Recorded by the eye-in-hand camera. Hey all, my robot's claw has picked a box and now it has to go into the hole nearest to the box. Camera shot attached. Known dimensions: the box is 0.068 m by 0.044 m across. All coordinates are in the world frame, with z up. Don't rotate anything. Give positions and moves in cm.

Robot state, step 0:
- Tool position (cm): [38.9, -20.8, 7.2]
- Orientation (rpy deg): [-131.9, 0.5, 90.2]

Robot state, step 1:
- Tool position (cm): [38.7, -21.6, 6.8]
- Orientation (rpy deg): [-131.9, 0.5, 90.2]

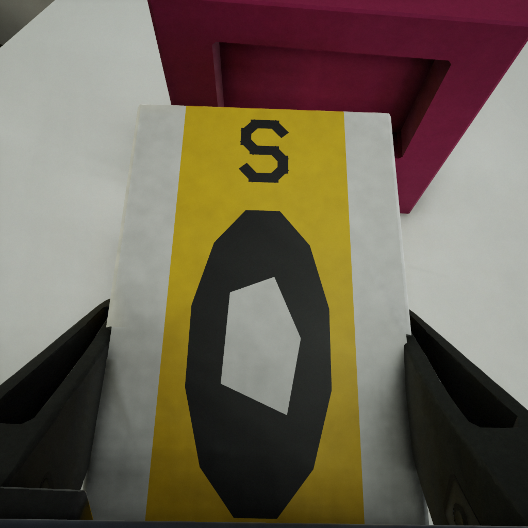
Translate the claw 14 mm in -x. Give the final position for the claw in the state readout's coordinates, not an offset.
[37.3, -21.6, 6.8]
